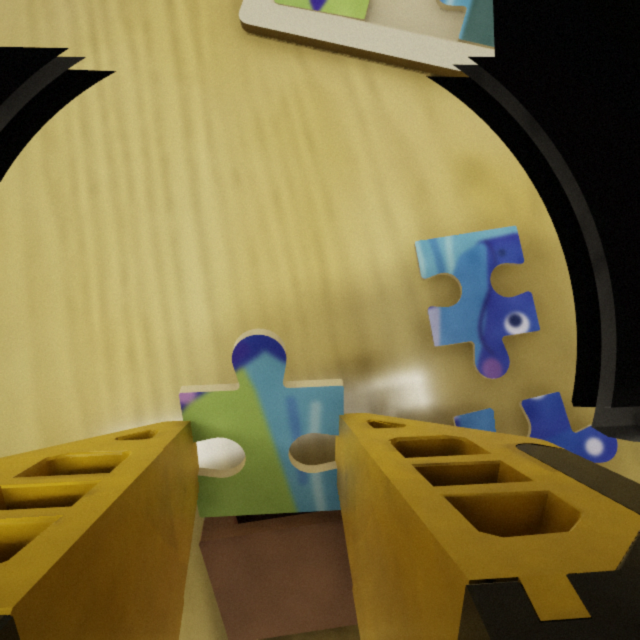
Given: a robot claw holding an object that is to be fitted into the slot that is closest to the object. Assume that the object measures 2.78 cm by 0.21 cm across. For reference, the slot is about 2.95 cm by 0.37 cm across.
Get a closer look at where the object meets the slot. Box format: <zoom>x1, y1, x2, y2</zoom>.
<zoom>80, 250, 470, 640</zoom>
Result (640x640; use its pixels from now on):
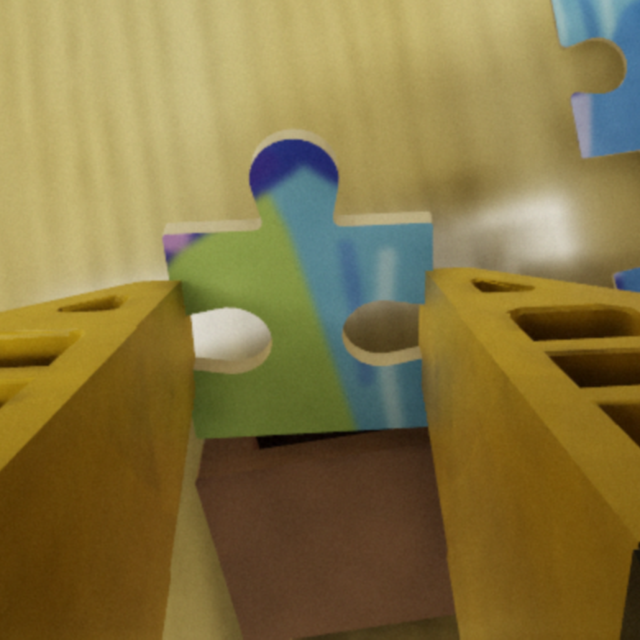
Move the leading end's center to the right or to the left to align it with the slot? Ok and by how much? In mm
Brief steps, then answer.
Leading end at (315, 426), slot at (368, 422)
Gap along the axis ≈ 5.0 mm
Pushed straight in, it lands at (322, 457)
Its miss has a component of 52.1 px to the left
Scale that way ≈ 8.16 px/mm
Offset = 52.1 / 8.16 = 6.4 mm
Answer: Right, 6.4 mm
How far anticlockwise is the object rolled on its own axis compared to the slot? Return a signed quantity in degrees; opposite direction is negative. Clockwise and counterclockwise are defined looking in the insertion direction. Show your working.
Across its leading end, its midline runs from (197, 432) to (431, 419)
Matched to the slot, that would run from (197, 433) to (431, 419)
So it's rolled about 0°
Answer: 0
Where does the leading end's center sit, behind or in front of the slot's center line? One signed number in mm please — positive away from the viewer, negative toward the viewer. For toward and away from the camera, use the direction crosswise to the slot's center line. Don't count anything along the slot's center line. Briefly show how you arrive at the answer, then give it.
Leading end at (315, 426), slot at (368, 422)
Gap along the axis ≈ 5.0 mm
Pushed straight in, it lands at (322, 457)
Its miss has a component of 22.8 px toward the viewer
Scale that way ≈ 5.74 px/mm
Offset = 22.8 / 5.74 = 4.0 mm
Answer: -4.0
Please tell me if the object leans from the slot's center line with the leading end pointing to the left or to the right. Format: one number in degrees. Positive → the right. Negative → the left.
-6
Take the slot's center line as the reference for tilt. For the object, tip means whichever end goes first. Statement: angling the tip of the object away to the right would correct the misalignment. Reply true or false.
true
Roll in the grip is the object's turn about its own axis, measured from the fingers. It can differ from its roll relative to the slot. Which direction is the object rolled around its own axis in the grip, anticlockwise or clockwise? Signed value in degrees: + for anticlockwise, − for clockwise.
-2
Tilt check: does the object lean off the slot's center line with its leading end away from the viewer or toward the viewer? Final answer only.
Away
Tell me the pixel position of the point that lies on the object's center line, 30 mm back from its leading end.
(297, 216)
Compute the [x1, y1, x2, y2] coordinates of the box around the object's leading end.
[196, 413, 432, 439]
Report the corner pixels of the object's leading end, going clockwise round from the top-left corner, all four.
(198, 425), (430, 413), (432, 426), (196, 439)
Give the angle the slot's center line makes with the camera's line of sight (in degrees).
48°
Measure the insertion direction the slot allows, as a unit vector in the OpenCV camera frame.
[0.14, 0.91, 0.39]
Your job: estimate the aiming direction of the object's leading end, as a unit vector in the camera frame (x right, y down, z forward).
[0.02, 0.88, 0.47]
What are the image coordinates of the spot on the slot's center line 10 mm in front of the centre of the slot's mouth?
(355, 358)
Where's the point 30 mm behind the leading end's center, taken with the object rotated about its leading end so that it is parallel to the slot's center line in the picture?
(264, 207)
